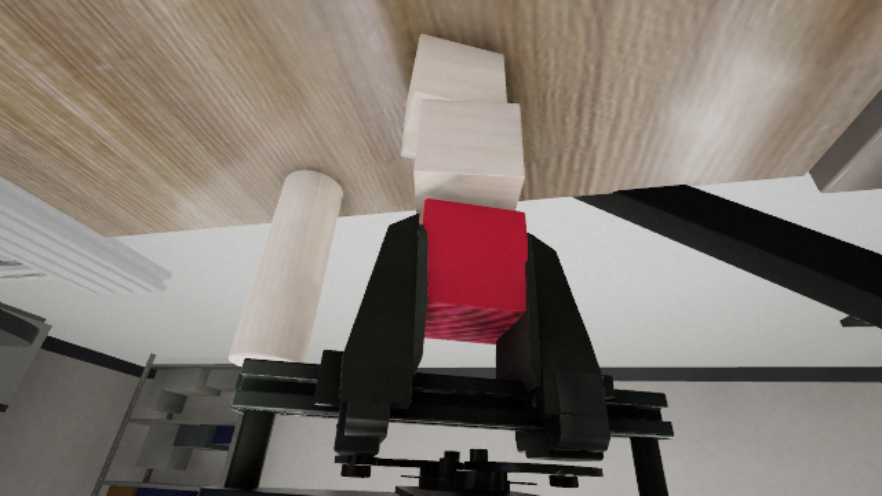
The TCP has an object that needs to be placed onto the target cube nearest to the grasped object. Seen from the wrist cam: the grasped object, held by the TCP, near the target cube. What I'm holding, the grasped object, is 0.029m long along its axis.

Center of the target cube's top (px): (465, 208)
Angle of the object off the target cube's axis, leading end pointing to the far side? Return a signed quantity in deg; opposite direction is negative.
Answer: -1.4
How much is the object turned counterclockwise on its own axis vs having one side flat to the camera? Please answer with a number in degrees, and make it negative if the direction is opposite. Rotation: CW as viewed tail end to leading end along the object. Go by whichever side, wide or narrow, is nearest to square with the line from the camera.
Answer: -13.0
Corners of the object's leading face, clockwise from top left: (425, 197), (526, 211), (495, 259), (412, 248)
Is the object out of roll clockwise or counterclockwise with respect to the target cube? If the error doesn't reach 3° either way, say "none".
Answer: Clockwise
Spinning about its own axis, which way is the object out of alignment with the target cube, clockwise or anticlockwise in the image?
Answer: It's out clockwise.
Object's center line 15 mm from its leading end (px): (464, 276)
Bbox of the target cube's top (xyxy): [412, 172, 526, 237]
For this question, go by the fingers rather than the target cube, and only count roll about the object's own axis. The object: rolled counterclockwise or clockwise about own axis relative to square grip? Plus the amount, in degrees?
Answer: Clockwise, 0.2°
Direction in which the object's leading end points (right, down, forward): [0.04, -0.87, 0.49]
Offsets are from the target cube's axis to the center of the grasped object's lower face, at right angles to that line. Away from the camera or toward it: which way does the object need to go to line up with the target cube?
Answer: toward
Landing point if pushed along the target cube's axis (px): (464, 219)
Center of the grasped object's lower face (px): (464, 231)
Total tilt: 1.5°
